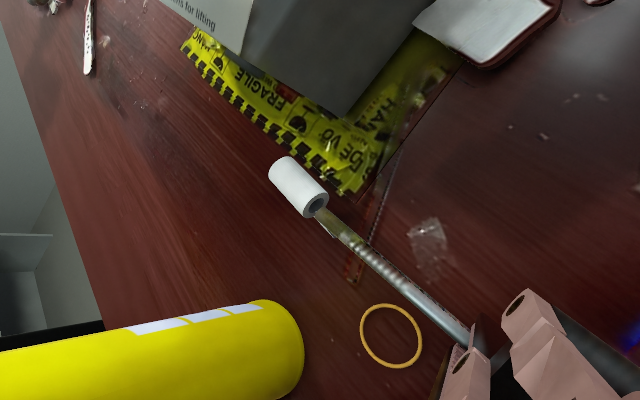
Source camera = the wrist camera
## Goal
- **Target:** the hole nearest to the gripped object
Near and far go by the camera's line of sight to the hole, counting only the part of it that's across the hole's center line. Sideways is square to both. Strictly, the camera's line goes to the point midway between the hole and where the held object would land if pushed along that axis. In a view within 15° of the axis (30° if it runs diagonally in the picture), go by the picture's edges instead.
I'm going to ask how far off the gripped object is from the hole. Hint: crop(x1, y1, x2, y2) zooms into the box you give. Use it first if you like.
crop(290, 160, 390, 260)
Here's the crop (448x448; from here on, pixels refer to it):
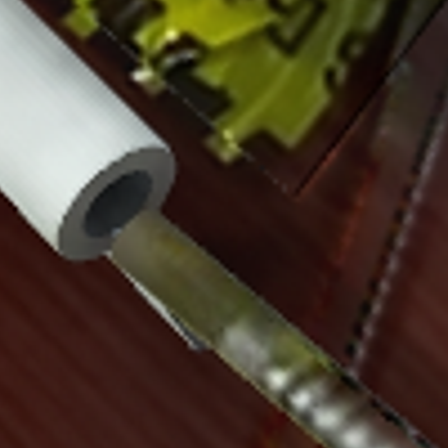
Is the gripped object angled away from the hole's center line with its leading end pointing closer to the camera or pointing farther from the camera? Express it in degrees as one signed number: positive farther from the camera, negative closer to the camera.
-5
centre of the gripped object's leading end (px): (133, 235)
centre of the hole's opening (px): (117, 204)
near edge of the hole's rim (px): (103, 189)
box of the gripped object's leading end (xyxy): [109, 208, 156, 262]
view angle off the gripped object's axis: 68°
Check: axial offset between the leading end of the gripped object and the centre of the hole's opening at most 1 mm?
no
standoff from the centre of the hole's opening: 4 mm
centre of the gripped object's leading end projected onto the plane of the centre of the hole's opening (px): (111, 212)
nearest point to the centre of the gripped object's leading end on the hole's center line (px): (139, 227)
